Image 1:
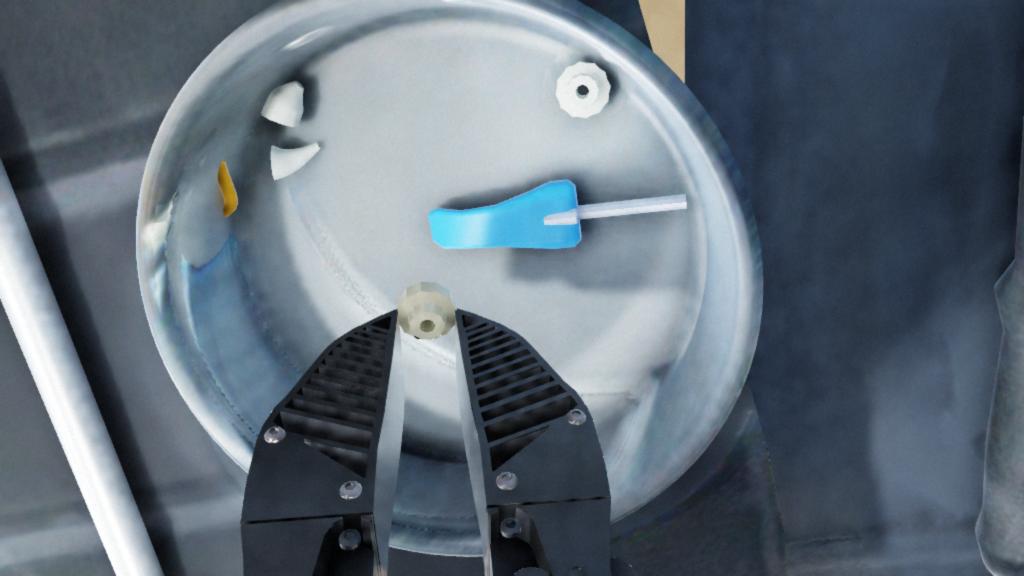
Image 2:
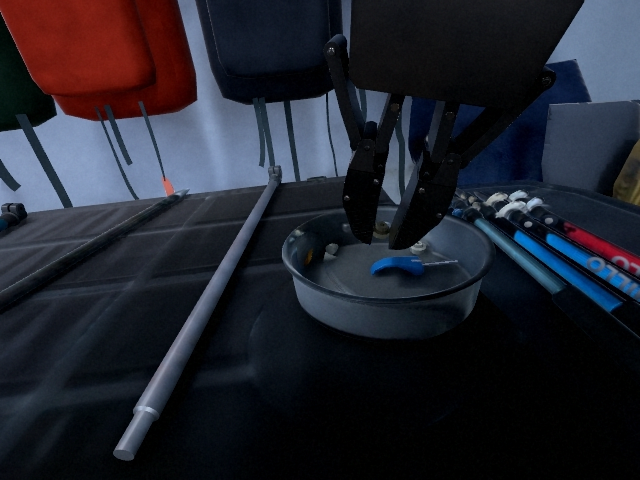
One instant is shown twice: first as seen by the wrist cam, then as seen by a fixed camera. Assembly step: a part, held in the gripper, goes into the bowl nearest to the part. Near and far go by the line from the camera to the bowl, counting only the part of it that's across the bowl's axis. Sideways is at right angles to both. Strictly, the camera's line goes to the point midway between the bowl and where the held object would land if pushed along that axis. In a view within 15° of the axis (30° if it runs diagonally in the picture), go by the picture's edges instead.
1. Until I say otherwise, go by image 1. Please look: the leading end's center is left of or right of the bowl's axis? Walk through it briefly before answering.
Leading end at x=426, y=304, bowl at x=435, y=300
Gap along the axis ≈ 5.1 mm
Pushed straight in, it lands at x=431, y=296
Its miss has a component of 5.4 px left
Scale that way ≈ 3.96 px/mm
Offset = 5.4 / 3.96 = 1.4 mm
Final answer: left
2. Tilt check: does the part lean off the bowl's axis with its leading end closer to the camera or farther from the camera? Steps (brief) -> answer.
Leading end at x=426, y=304
10 mm back along its center line: x=427, y=328
If it were straight, that would be at x=417, y=319
The difference has a component of 4.0 px farther from the camera
At about 3.84 px/mm, that's 4.0 / 3.84 = 1.0 mm
Its back end leans asin(1.0 / 10) = 6° that way, so its leading end points closer to the camera
Final answer: closer
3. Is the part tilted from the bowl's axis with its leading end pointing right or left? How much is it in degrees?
left, 18°
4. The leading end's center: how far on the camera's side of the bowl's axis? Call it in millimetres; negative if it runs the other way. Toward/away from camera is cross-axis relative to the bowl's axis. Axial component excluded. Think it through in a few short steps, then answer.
Image 1: leading end at x=426, y=304, bowl at x=435, y=300
Image 2: leading end at x=379, y=233, bowl at x=380, y=239
Let g be the gap along the axis, d the offset away from image 1's camera, and s the offset to the right in image 1
s ≈ -1.4 mm
In image 1 it looks 1.7 mm out along the axis: 0.41 g + 0.91 d + 0.01 s = 1.7
In image 2 it looks 5.0 mm out along the axis: 0.88 g - 0.4 d - 0.25 s = 5.0
Solving: g = 5.1 mm, d = -0.4 mm
Final answer: 0.4
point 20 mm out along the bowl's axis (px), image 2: x=380, y=216
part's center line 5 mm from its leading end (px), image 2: x=381, y=228
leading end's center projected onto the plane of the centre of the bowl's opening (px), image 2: x=379, y=238
